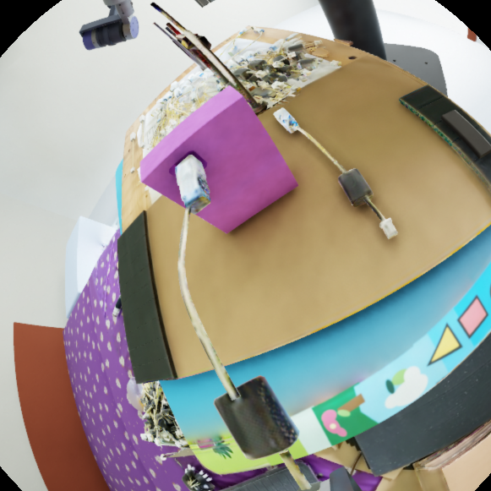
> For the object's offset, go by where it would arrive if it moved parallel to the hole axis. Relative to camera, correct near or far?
Far

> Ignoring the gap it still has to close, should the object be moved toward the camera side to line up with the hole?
No

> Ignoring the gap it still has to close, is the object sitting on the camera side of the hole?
Yes
